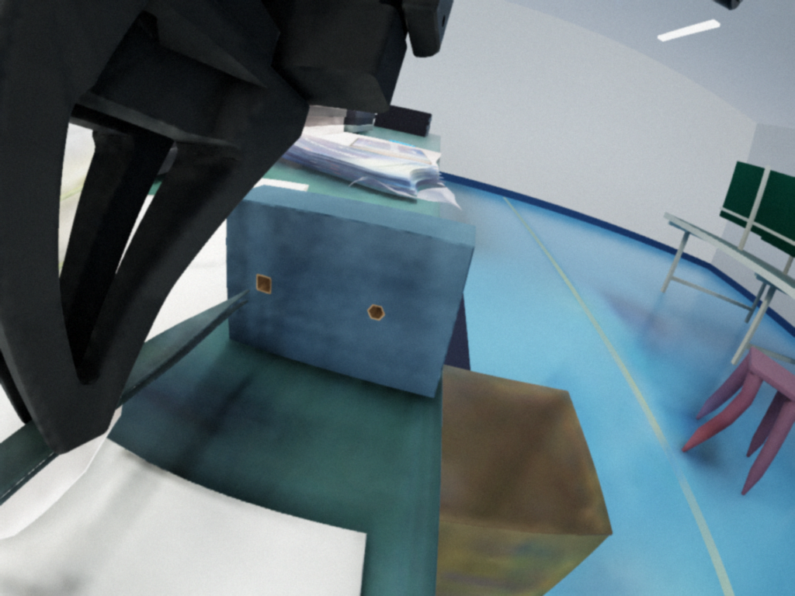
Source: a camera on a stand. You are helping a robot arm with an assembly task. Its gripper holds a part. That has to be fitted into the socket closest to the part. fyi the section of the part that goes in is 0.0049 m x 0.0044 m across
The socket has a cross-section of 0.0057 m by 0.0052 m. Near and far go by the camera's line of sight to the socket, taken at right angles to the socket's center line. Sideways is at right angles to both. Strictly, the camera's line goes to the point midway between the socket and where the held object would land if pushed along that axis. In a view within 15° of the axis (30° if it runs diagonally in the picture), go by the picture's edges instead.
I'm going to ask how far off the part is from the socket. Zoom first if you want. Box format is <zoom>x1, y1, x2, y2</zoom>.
<zoom>190, 250, 300, 360</zoom>
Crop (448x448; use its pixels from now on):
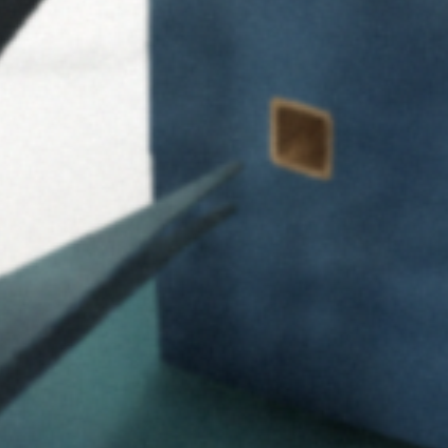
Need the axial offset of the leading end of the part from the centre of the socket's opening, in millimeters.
11
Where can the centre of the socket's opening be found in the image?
(301,138)
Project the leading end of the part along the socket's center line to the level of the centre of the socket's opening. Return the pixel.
(297,139)
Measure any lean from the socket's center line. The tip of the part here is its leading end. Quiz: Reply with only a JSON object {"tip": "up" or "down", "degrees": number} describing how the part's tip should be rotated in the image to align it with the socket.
{"tip": "up", "degrees": 4}
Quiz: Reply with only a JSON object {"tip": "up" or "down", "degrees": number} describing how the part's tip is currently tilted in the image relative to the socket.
{"tip": "down", "degrees": 4}
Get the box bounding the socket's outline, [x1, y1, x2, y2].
[276, 103, 326, 173]
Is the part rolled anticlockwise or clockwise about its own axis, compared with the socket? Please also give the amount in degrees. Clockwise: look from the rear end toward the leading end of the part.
7 deg clockwise
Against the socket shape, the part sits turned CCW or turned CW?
CW
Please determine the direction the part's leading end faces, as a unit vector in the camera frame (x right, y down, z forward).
[0.19, -0.32, 0.93]
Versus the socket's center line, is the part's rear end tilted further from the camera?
no
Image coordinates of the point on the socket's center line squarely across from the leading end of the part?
(240,186)
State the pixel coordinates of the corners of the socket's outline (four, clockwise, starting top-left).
(276,103), (326,116), (325,173), (276,160)
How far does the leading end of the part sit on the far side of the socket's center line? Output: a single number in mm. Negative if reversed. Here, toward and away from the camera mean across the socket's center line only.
0
